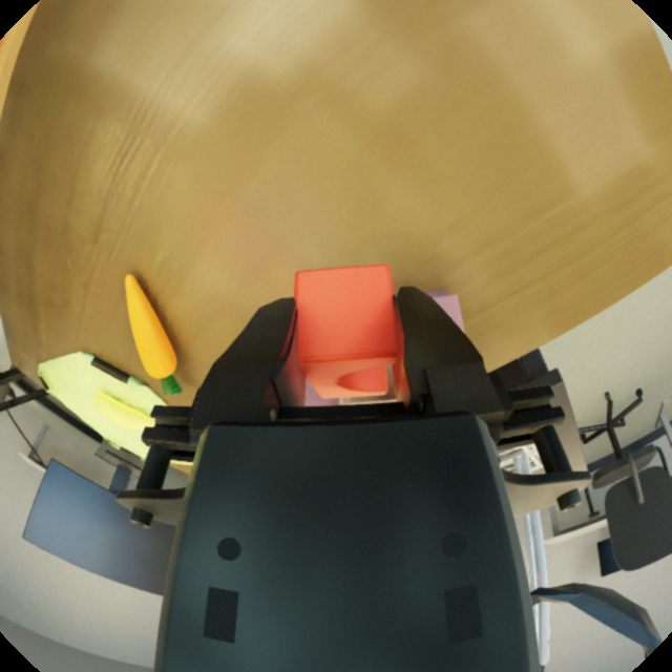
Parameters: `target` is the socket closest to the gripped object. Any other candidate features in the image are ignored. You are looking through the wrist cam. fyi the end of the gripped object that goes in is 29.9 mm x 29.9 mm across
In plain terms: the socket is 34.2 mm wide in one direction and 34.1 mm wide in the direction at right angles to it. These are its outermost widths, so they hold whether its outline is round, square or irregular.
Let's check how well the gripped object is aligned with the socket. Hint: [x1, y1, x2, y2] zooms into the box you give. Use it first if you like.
[220, 260, 410, 450]
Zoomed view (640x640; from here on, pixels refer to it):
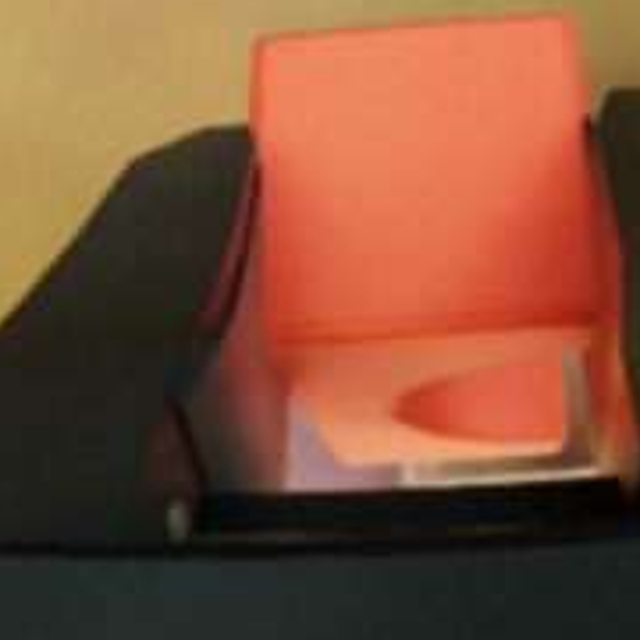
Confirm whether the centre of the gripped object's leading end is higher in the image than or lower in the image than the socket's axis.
lower
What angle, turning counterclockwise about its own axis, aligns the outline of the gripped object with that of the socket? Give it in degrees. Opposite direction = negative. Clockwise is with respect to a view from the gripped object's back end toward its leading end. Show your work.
Across its leading end, its midline runs from (336, 361) to (554, 346)
Matched to the socket, that would run from (336, 360) to (554, 348)
So it's rolled about 1° counterclockwise
So: -1
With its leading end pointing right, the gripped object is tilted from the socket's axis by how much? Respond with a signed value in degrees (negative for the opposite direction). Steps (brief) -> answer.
Leading end at (445, 354)
50 mm back along its center line: (416, 204)
If it were straight, that would be at (333, 210)
The difference has a component of 82.2 px right
At about 10.6 px/mm, that's 82.2 / 10.6 = 7.8 mm
Its back end leans asin(7.8 / 50) = 9° that way, so its leading end points left
So: -9
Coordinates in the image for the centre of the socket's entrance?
(529, 354)
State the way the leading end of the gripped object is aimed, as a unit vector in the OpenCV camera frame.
[0.10, 0.36, 0.93]
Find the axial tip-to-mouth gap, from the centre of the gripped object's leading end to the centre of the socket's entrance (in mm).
7.9
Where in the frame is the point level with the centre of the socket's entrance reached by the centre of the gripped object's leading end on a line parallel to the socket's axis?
(456, 369)
